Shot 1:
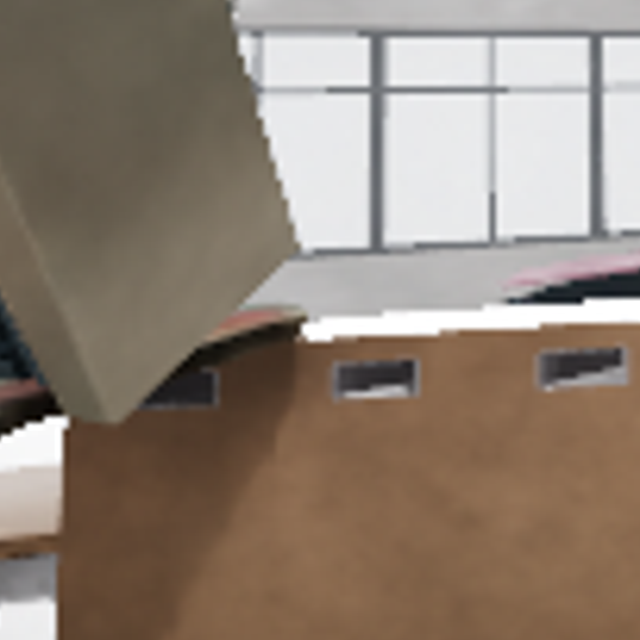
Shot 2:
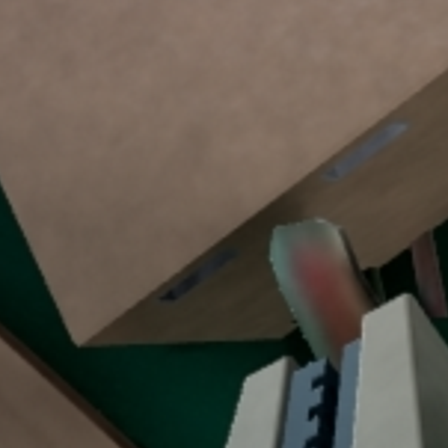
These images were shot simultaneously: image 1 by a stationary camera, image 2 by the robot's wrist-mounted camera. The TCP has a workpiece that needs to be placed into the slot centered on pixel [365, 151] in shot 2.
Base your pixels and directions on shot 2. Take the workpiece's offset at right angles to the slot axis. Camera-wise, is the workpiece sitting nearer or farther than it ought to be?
nearer
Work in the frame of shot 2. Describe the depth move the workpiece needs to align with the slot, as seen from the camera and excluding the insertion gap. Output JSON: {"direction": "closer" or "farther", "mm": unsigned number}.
{"direction": "farther", "mm": 3.2}
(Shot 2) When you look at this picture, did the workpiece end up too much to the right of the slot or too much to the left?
left
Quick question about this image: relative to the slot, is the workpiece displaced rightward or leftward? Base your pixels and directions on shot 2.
It's displaced leftward.
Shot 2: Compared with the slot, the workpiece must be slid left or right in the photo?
Right
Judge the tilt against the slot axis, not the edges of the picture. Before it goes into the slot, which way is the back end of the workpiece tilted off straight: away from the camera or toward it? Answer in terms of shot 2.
The back end is tilted 8° away from the camera.
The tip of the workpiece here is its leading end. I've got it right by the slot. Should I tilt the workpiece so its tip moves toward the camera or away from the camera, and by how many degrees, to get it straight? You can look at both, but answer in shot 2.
Tip away from the camera, 8°
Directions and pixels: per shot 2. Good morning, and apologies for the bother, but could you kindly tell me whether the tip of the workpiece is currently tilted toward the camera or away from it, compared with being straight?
Toward
